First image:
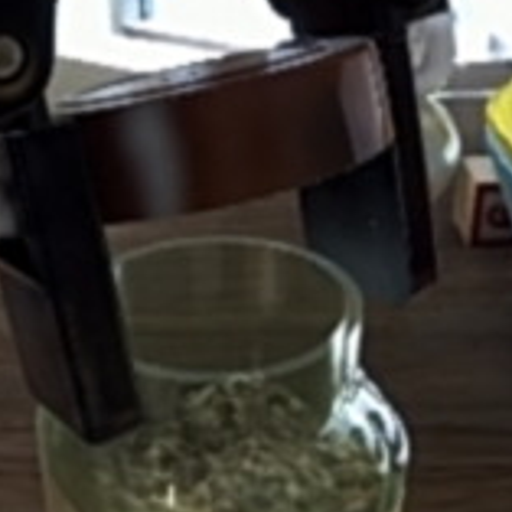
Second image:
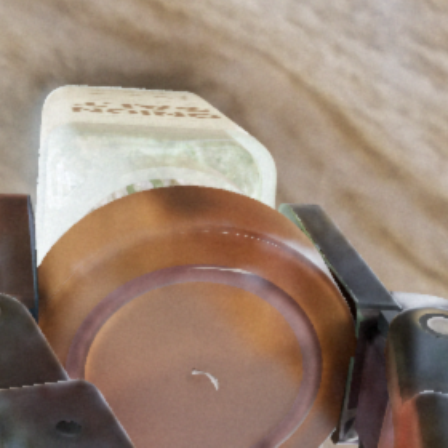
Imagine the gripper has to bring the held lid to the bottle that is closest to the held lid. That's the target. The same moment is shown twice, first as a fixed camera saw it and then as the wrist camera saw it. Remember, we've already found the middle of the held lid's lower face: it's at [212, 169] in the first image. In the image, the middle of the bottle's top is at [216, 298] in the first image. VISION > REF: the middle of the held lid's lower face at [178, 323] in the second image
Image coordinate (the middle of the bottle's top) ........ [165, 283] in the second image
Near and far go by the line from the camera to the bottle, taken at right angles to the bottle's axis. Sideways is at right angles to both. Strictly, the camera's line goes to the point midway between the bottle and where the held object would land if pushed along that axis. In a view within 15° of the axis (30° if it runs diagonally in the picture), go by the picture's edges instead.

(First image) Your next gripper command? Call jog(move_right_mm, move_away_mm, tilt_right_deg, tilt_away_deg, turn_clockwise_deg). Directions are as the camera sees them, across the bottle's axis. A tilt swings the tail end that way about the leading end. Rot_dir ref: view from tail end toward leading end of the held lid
jog(0.3, -0.6, 11, -10, 0)
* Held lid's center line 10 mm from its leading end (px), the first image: [194, 90]
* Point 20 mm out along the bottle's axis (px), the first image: [213, 155]
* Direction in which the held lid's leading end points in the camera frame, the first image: [0.22, 0.97, 0.12]
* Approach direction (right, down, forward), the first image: [0.05, 0.95, 0.32]
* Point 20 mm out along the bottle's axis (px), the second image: [181, 324]
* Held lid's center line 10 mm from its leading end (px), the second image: [190, 365]
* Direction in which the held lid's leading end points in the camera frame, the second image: [0.01, -0.39, 0.92]
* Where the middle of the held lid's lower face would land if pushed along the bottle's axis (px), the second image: [164, 287]
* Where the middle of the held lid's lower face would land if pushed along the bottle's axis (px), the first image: [214, 296]
